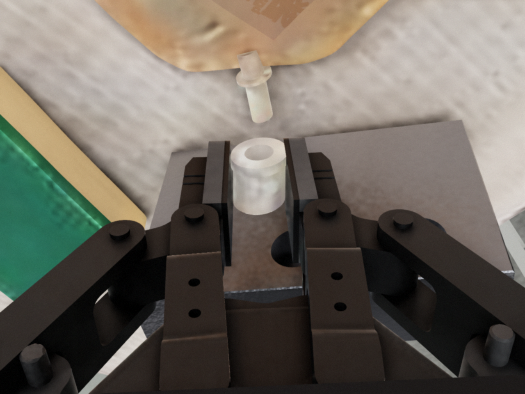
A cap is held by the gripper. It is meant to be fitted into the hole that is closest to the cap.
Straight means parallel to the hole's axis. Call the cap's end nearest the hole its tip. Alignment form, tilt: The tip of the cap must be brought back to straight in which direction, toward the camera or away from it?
The tip must be brought back 5° away from the camera.
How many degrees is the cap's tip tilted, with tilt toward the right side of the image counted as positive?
-11°
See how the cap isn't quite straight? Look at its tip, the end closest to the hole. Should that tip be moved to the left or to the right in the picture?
Right
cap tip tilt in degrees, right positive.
-11
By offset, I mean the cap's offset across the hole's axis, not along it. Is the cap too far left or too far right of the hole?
left
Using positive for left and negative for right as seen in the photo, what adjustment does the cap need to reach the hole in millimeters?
-9.2 mm
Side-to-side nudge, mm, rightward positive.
9.2 mm
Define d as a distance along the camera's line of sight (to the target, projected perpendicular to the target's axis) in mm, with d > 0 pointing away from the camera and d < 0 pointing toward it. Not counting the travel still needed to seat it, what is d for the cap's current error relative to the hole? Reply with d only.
-2.0
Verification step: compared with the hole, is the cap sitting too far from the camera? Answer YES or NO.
NO
